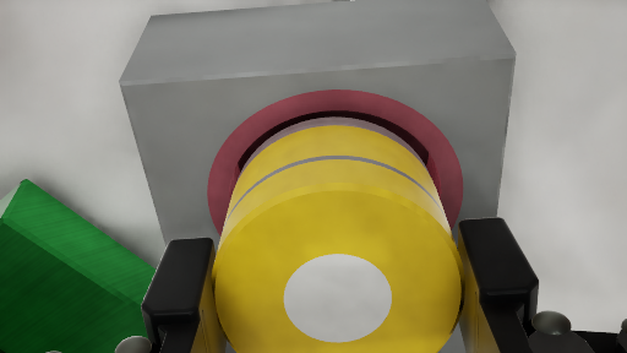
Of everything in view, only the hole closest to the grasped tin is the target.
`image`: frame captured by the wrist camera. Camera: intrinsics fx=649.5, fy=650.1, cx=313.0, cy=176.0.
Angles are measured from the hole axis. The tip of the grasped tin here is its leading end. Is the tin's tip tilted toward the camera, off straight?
No.

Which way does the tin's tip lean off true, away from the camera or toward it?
Away

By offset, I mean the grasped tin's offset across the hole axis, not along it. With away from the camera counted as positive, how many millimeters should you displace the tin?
3.5 mm
